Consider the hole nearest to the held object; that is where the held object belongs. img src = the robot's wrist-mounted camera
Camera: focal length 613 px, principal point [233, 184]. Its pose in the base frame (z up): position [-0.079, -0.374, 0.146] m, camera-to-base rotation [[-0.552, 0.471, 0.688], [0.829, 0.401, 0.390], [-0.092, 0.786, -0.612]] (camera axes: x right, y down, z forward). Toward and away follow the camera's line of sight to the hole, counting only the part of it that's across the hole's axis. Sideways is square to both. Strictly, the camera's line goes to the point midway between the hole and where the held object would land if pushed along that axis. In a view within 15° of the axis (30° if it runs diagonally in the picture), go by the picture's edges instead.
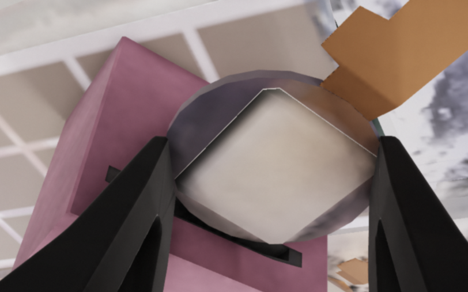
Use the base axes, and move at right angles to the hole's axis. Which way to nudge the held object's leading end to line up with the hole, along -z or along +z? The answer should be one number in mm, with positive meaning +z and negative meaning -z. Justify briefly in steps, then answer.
Move toward the bottom of the picture ≈ -0.3 mm, along [0.00, 0.82, 0.57]
Move to the far side ≈ 2.2 mm, along [0.00, 0.57, -0.82]
z: -0.3 × 0.57 + 2.2 × -0.82 = -2.0 mm
Final answer: -2.0

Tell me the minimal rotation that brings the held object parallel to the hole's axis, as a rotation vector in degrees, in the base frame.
[0, 5, 0]

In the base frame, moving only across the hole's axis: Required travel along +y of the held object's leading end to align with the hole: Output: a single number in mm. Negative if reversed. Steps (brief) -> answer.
Move toward the bottom of the picture ≈ -0.3 mm, along [0.00, 0.82, 0.57]
Move to the far side ≈ 2.2 mm, along [0.00, 0.57, -0.82]
y: -0.3 × 0.82 + 2.2 × 0.57 = 1.0 mm
Final answer: 1.0

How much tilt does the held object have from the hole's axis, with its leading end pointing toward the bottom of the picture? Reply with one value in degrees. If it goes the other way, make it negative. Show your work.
Leading end at [212, 223]
50 mm back along its center line: [379, 67]
If it were straight, that would be at [382, 85]
The difference has a component of 15.9 px toward the top of the picture
At about 6.35 px/mm, that's 15.9 / 6.35 = 2.5 mm
Its tail end leans asin(2.5 / 50) = 3° that way, so its leading end points toward the bottom of the picture
Final answer: 3

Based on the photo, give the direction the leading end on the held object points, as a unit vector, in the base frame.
[1.00, 0.00, 0.09]

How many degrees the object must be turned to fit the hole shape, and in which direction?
5° counterclockwise

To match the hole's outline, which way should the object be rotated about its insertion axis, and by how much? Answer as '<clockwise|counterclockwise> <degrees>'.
counterclockwise 5

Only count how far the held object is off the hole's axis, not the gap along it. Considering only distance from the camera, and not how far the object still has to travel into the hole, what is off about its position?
It is too close to the camera

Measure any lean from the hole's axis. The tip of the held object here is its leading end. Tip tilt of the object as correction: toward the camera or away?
As correction, the tip should be tilted 4° away from the camera.

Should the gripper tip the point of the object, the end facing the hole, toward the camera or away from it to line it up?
Away from it
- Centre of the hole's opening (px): [211, 222]
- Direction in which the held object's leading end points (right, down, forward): [-0.56, 0.54, 0.63]
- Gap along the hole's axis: 2.4 mm
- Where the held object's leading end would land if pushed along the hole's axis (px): [206, 227]
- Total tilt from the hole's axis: 5°
